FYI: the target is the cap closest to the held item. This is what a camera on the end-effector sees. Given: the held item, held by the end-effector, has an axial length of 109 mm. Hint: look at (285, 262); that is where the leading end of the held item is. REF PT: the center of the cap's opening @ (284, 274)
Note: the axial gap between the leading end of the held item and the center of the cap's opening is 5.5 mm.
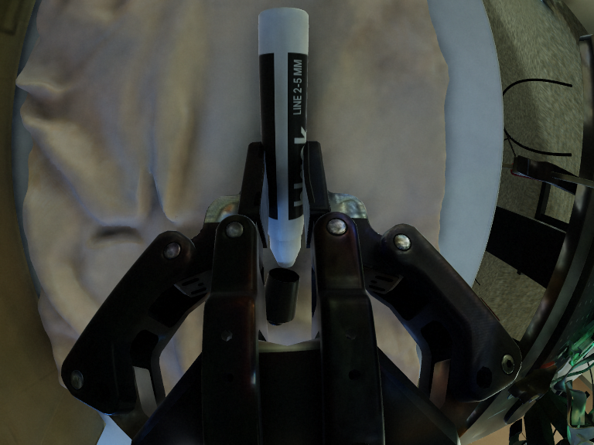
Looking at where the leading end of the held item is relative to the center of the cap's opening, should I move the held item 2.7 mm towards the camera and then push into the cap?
No. Swing the held item's tail end 9.5° right and 15.5° away from the camera, pivoting on its leading end. Then make that move, and push it straight in.
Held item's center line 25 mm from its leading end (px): (284, 218)
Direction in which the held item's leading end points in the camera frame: [-0.01, 0.87, 0.50]
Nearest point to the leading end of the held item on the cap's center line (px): (286, 264)
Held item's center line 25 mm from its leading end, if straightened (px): (295, 213)
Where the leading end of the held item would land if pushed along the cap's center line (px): (283, 272)
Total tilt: 18.1°
